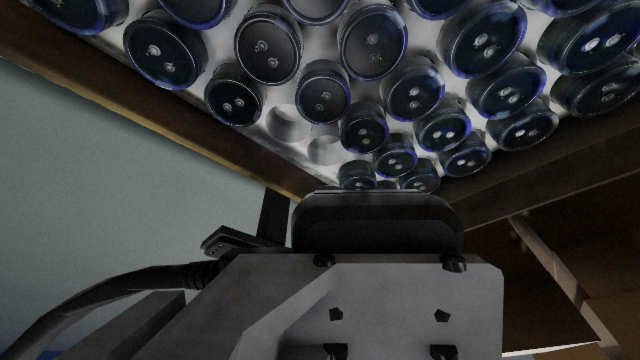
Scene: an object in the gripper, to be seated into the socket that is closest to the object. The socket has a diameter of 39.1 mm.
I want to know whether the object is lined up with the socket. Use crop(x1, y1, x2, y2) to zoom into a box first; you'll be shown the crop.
crop(270, 120, 390, 240)
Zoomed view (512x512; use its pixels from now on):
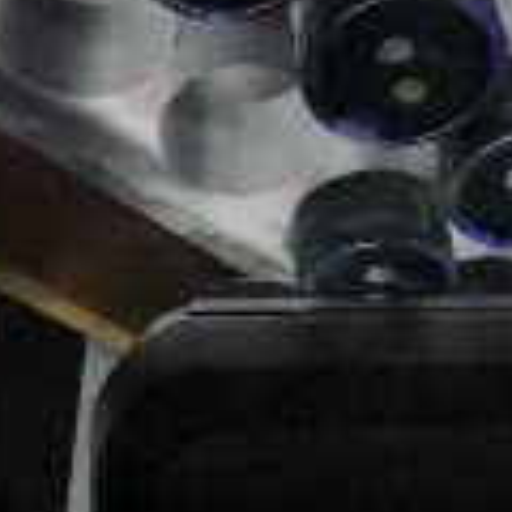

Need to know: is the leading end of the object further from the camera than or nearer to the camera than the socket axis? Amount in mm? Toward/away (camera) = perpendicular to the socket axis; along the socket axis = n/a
9.8 mm further

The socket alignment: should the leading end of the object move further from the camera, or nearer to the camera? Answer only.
nearer

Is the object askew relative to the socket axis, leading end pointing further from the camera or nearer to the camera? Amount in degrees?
4° nearer

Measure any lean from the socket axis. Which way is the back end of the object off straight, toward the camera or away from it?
Away from the camera, by 4°.
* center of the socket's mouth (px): (245, 137)
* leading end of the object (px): (251, 330)
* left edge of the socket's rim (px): (157, 139)
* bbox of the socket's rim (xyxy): [159, 67, 333, 197]
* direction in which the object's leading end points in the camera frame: [0.01, -0.80, 0.60]
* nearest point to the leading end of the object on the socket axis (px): (249, 301)
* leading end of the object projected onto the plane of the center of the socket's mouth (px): (246, 168)
